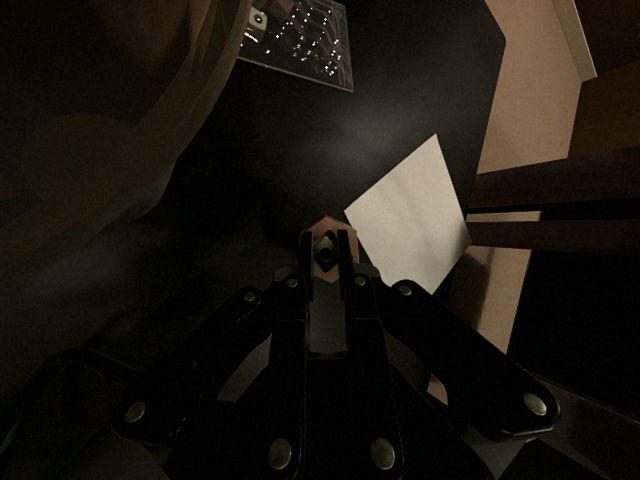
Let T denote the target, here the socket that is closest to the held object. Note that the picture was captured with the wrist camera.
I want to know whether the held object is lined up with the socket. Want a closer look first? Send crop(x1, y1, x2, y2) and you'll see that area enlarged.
crop(280, 210, 380, 310)
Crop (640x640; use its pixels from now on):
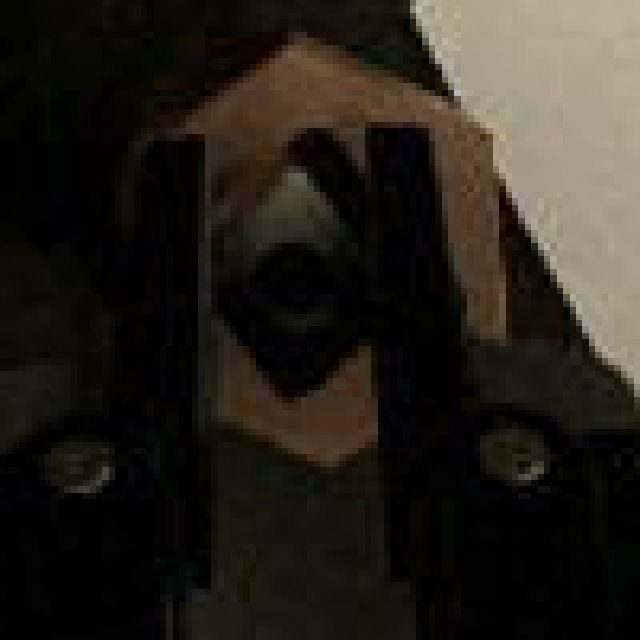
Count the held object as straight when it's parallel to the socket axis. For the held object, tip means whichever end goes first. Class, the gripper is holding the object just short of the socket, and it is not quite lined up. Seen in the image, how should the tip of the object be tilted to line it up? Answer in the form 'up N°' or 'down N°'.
up 7°
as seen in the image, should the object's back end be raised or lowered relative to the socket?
it should be lowered.
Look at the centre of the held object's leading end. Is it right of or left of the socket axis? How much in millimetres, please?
left, 2.0 mm
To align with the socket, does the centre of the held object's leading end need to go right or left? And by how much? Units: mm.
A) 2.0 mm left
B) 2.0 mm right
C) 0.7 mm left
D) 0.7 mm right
B
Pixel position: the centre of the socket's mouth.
(310, 261)
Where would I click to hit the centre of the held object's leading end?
(292, 271)
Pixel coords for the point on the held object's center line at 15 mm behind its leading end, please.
(291, 286)
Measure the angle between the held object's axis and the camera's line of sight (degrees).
5°
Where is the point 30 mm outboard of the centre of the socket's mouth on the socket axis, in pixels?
(314, 331)
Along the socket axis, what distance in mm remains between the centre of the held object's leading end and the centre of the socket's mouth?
Hard to tell from nearly end-on: about 0 to 11 mm. A side view would help.
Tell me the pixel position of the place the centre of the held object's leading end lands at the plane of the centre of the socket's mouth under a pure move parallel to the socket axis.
(292, 265)
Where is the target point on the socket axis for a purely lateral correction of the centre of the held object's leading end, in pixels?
(311, 267)
